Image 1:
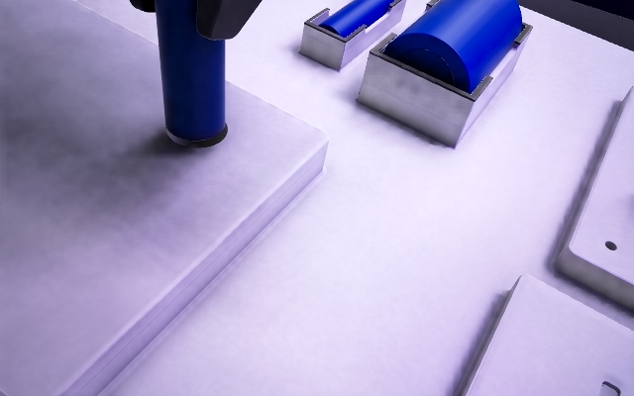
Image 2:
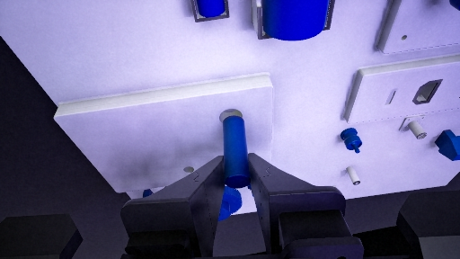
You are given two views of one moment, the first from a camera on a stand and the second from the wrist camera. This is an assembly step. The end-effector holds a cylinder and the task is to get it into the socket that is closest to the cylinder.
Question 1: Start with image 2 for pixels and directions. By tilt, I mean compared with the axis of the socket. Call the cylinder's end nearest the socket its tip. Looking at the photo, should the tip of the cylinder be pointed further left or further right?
It should be pointed further left.

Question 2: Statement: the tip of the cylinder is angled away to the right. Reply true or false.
true

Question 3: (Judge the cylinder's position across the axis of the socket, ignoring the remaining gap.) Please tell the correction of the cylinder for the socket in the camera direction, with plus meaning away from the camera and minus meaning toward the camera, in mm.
-2 mm

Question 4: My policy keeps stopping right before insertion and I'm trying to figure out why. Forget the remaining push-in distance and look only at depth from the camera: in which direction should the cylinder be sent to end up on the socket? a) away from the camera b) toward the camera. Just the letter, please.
b

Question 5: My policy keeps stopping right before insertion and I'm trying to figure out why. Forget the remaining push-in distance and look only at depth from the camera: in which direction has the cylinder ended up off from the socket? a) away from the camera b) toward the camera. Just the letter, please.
a

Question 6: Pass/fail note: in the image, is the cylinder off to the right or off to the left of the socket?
Off to the right

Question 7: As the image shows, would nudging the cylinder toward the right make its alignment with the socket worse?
Yes
